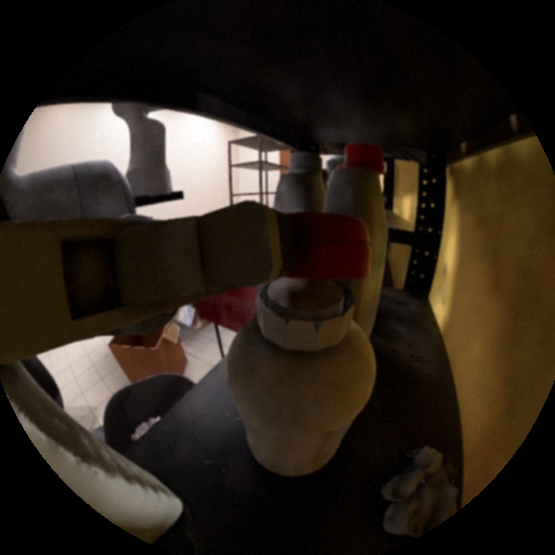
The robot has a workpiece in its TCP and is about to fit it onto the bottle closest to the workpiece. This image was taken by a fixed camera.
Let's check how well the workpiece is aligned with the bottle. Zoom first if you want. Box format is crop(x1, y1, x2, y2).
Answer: crop(190, 150, 370, 330)
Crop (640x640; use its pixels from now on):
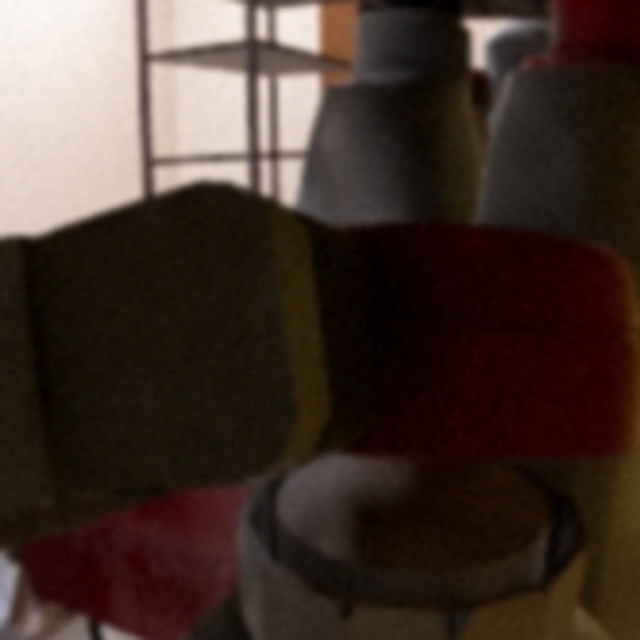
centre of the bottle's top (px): (413, 497)
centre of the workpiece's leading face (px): (427, 429)
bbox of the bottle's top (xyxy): [277, 445, 549, 571]
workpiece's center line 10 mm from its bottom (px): (431, 334)
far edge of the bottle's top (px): (416, 444)
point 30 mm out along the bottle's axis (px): (421, 227)
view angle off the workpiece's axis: 84°
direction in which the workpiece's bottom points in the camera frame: [-0.02, 0.99, 0.15]
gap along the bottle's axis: 9.2 mm
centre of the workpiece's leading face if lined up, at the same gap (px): (416, 421)
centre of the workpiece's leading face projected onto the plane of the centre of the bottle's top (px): (423, 506)
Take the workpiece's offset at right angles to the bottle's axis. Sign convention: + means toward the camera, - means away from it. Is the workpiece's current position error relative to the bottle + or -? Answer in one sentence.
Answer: The error is +.
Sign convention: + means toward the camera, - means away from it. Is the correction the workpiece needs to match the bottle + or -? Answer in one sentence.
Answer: The correction is -.
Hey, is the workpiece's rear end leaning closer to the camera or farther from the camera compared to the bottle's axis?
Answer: farther
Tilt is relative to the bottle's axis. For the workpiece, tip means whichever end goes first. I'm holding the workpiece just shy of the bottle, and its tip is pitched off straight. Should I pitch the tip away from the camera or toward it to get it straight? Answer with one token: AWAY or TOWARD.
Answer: AWAY
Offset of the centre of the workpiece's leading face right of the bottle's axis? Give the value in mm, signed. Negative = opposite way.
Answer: 1.2
